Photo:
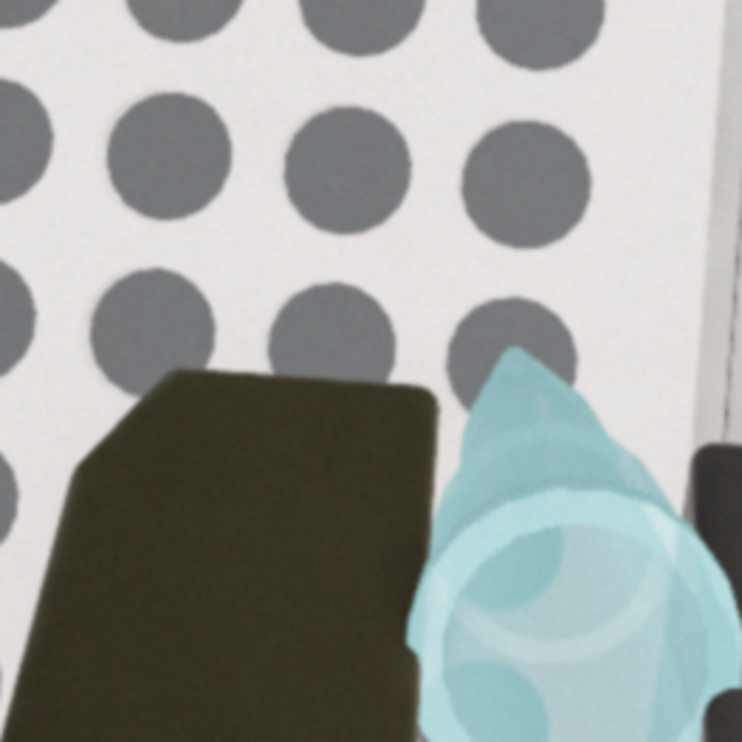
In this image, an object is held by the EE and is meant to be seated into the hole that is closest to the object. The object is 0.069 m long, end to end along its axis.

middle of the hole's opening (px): (510, 362)
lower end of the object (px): (514, 361)
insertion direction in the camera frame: [0.02, 0.08, 1.00]
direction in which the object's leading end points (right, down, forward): [-0.03, -0.04, 1.00]
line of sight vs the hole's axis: 2°
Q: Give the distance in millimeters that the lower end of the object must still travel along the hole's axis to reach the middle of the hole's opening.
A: Can't tell exactly from nearly end-on: roughly 0 to 13 mm. A side view would settle it.
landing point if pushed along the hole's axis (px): (516, 361)
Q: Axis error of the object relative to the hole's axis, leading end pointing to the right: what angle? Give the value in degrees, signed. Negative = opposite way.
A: -3
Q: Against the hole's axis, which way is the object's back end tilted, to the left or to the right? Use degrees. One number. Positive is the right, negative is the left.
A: 3
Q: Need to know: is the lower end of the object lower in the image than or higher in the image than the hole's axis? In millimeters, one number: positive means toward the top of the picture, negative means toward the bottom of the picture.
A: 0.1
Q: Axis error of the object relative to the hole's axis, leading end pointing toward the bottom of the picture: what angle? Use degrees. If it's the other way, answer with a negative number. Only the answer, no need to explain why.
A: -6
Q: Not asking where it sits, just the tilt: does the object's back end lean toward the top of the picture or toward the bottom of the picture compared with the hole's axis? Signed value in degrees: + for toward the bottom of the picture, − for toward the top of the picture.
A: 6
